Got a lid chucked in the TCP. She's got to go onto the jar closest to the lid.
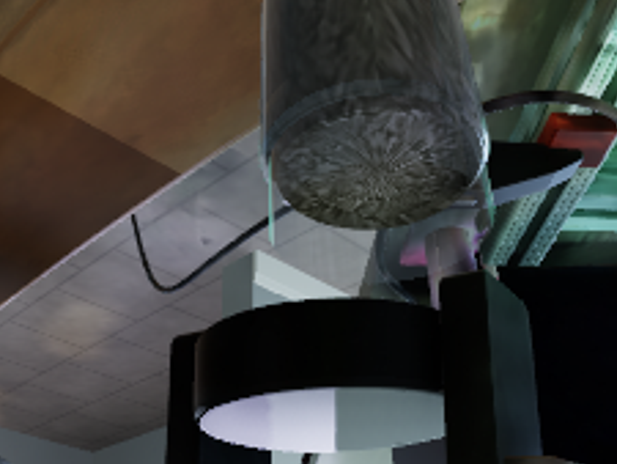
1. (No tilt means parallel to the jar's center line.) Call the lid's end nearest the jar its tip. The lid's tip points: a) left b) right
b
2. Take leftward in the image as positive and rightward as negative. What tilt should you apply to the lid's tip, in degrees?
2°
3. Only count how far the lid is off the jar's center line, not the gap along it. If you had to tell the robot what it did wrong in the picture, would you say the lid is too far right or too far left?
I'd say it's too far left.
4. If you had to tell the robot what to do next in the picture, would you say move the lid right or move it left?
I'd say move it right.
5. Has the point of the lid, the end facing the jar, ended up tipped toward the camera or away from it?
Toward the camera
